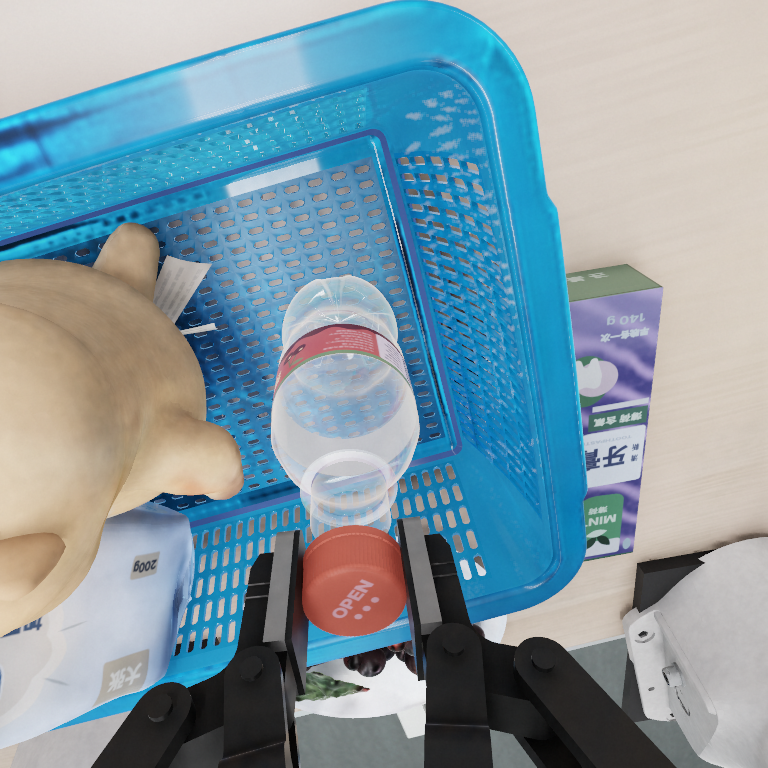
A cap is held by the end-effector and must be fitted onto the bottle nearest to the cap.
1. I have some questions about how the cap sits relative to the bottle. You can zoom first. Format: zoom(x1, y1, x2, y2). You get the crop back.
zoom(230, 410, 480, 660)
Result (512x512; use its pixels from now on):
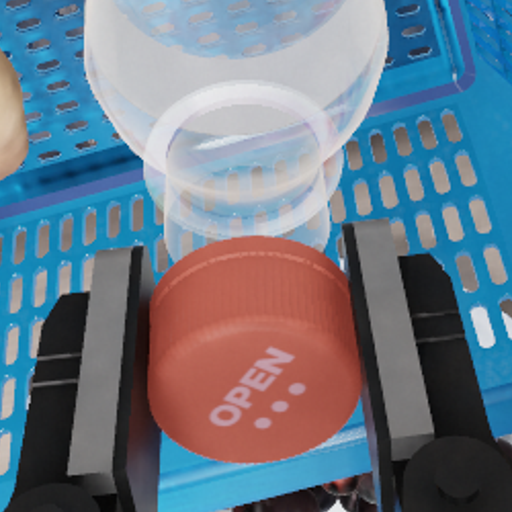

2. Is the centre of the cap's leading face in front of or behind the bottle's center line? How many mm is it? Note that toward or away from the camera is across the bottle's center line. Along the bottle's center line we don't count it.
behind, 3.5 mm

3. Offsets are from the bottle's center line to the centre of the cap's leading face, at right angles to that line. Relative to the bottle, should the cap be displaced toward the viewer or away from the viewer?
Toward the viewer

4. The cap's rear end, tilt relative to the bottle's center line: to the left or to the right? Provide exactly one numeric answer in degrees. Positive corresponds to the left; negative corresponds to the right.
1

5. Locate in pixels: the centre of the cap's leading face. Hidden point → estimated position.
[252, 311]

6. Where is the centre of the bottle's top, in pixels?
[243, 166]

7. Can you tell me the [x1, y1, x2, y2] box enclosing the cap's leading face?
[149, 234, 353, 381]

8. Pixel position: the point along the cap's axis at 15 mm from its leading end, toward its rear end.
[256, 399]

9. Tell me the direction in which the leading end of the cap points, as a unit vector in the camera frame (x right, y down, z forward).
[-0.08, -0.49, 0.87]

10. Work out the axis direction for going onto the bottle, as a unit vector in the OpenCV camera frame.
[-0.09, -0.48, 0.87]

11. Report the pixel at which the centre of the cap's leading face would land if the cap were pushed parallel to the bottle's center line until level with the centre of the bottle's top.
[245, 183]
